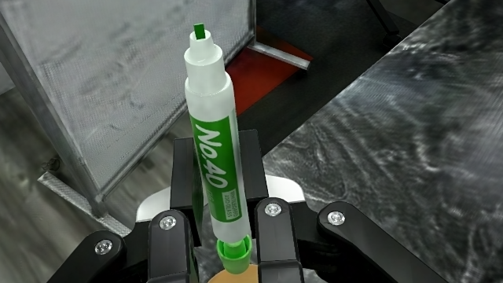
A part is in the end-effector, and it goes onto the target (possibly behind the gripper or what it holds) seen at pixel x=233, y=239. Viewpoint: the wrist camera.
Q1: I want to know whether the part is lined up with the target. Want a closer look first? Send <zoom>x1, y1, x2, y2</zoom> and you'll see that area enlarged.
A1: <zoom>190, 183, 290, 283</zoom>
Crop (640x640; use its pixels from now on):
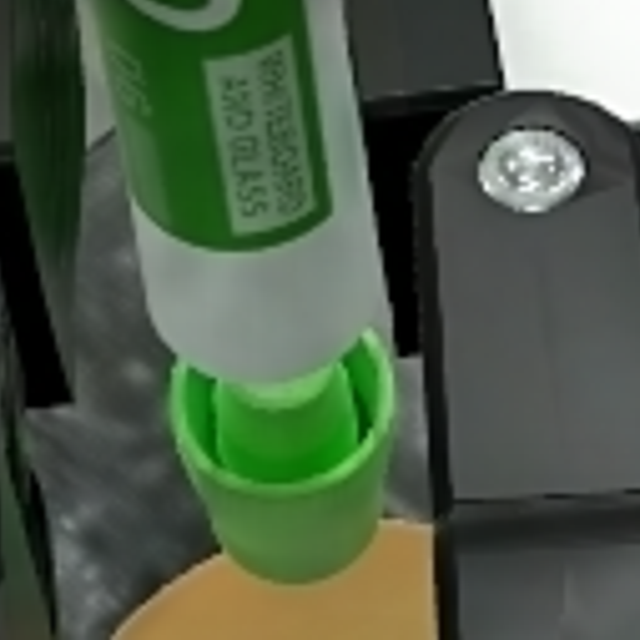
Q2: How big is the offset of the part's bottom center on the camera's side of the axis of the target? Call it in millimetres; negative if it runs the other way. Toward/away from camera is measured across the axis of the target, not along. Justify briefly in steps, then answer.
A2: Bottom at (265, 282), target at (277, 361)
Gap along the axis ≈ 15.1 mm
Pushed straight on, it lands at (277, 369)
Its miss has a component of 7.4 px towards the camera
Scale that way ≈ 11.36 px/mm
Offset = 7.4 / 11.36 = 0.7 mm
Answer: 0.7
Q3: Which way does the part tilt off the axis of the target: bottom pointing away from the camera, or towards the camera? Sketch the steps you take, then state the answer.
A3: Bottom at (265, 282)
30 mm back along its center line: (228, 51)
If it were straight, that would be at (239, 78)
The difference has a component of 28.8 px away from the camera
At about 12.45 px/mm, that's 28.8 / 12.45 = 2.3 mm
Its top leans asin(2.3 / 30) = 4° that way, so its bottom points towards the camera
Answer: towards
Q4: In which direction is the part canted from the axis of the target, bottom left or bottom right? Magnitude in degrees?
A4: right, 1°
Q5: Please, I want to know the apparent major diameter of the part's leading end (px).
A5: 239 px
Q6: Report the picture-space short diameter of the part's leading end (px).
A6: 205 px
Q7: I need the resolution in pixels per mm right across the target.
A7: 12.3
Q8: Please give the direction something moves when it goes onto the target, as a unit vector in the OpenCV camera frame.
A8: [0.02, 0.62, 0.78]
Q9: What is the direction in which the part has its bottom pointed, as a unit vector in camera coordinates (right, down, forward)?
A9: [0.05, 0.68, 0.73]
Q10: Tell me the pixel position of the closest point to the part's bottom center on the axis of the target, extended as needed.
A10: (266, 274)
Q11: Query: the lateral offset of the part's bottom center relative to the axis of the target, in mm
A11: 0.7 mm
